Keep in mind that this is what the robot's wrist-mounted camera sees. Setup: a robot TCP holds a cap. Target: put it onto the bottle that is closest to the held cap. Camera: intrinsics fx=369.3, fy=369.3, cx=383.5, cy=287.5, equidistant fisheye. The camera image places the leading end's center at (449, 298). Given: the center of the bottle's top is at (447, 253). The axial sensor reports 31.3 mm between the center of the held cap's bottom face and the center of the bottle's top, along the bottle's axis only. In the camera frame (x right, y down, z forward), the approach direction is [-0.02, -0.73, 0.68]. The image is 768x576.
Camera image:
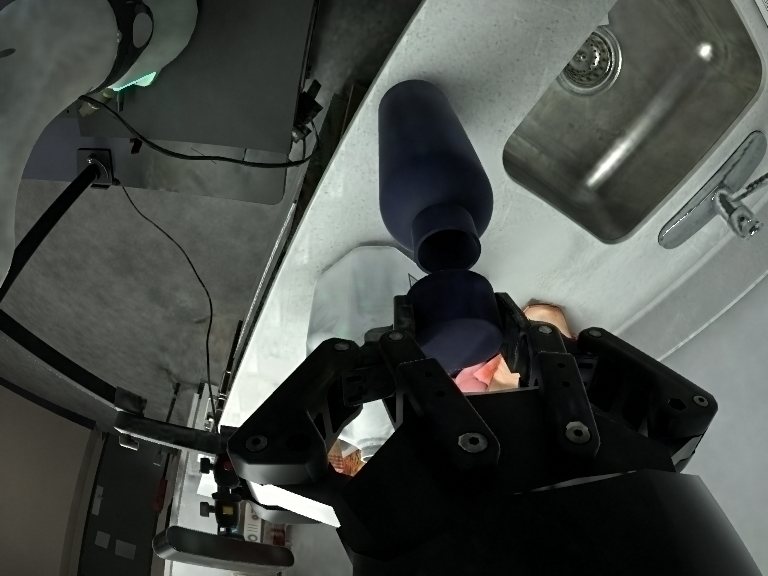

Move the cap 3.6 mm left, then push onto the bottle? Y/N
No. That move goes the wrong way. Shift the cap 3.6 mm right. Then slide it straight on.
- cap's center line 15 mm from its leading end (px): (453, 324)
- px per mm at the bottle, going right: 1.9
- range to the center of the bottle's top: 19.8 cm
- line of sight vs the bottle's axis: 43°
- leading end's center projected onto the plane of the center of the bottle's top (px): (441, 254)
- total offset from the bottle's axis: 3.6 mm
